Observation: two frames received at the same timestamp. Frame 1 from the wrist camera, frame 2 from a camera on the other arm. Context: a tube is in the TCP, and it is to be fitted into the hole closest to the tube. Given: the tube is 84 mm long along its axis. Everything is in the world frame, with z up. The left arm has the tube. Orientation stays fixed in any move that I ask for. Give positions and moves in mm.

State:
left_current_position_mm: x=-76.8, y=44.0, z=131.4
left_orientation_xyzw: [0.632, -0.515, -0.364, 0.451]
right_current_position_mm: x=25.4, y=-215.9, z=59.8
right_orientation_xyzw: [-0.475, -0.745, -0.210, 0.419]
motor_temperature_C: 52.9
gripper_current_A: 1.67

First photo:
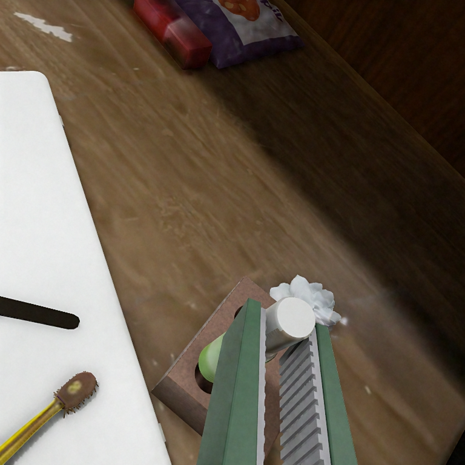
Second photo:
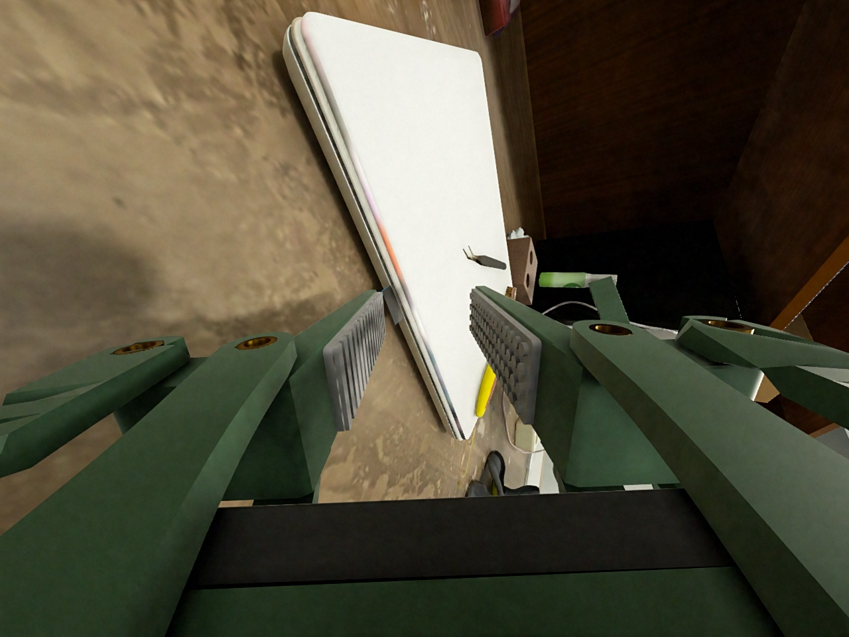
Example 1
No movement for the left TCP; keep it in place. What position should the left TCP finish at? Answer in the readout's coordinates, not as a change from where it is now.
x=-76.8, y=44.0, z=131.4
